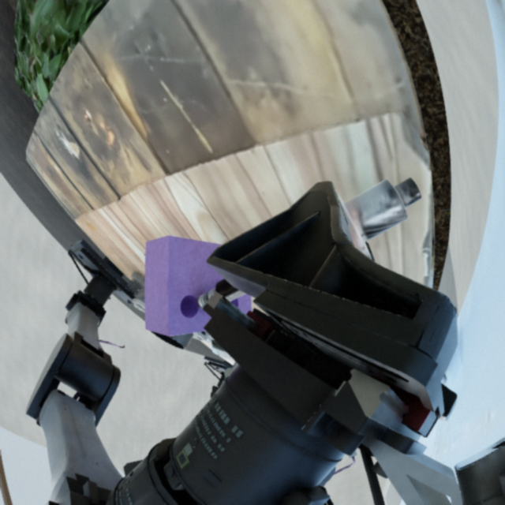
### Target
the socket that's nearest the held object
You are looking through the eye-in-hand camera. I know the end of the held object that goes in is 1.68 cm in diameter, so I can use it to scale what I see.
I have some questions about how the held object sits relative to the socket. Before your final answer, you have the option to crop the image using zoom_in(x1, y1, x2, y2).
zoom_in(160, 260, 260, 360)
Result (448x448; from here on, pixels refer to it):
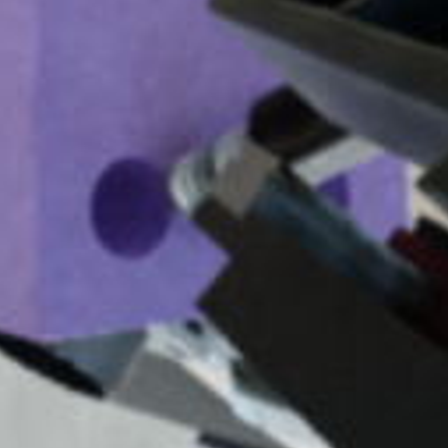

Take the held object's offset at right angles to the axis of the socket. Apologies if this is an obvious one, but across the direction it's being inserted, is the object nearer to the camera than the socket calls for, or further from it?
further

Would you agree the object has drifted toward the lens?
No
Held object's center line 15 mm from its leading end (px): (246, 161)

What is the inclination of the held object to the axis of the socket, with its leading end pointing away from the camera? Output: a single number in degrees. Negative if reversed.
-4

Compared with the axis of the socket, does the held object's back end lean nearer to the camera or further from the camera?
Further
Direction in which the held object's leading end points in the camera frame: [-0.78, 0.45, 0.43]
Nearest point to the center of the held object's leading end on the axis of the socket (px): (142, 209)
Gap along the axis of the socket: 2.8 mm

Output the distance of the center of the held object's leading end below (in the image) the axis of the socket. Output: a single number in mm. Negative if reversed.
-3.7
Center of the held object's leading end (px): (187, 191)

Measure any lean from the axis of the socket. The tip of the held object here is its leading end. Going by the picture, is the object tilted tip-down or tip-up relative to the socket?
tip-down

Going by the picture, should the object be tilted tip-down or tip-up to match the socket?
tip-up
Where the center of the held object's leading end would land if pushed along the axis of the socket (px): (176, 190)
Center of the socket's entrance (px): (132, 208)
